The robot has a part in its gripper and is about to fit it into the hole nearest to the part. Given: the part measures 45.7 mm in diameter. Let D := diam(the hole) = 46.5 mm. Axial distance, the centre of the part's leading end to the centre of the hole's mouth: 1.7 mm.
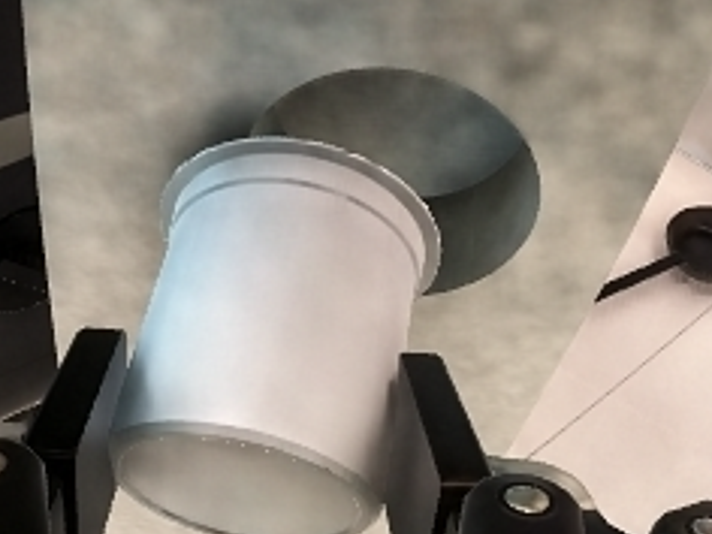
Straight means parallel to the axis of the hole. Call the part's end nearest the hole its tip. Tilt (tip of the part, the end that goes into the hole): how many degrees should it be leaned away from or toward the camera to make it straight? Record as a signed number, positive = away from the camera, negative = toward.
6°
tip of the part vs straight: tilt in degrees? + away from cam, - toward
-6°
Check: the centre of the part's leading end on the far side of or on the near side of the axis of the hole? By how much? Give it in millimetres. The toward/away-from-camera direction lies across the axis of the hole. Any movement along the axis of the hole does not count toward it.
10.9 mm to the far side
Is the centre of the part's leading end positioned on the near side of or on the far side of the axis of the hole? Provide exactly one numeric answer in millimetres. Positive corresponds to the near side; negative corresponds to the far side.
-10.9
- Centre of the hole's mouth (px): (389, 194)
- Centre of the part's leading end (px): (299, 235)
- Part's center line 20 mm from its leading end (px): (275, 338)
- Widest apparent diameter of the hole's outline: 301 px
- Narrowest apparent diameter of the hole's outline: 226 px
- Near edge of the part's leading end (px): (313, 135)
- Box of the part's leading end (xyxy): [161, 131, 441, 318]
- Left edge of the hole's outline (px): (240, 166)
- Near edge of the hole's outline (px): (417, 71)
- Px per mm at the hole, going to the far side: 4.9
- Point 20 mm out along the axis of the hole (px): (375, 290)
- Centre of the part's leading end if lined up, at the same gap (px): (388, 201)
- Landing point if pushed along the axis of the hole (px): (300, 228)
